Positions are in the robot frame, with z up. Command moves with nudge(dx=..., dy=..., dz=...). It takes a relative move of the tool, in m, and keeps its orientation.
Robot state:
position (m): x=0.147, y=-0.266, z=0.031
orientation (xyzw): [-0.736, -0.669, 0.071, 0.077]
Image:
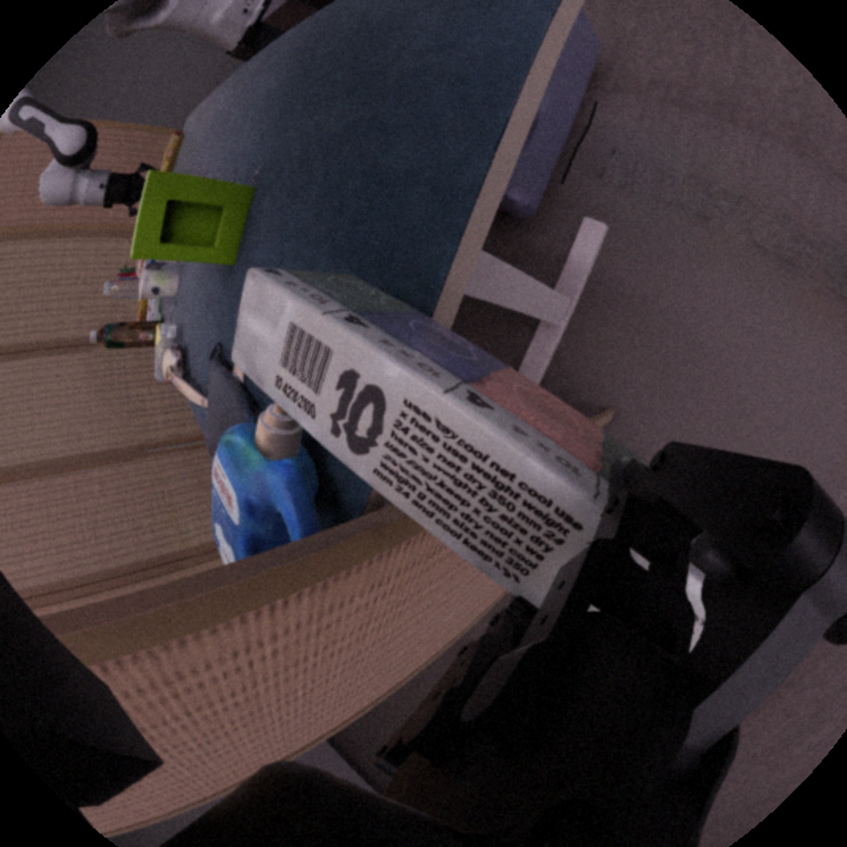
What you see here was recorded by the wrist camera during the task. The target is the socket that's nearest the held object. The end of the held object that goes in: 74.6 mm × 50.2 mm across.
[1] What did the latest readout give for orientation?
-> [-0.736, -0.669, 0.071, 0.077]
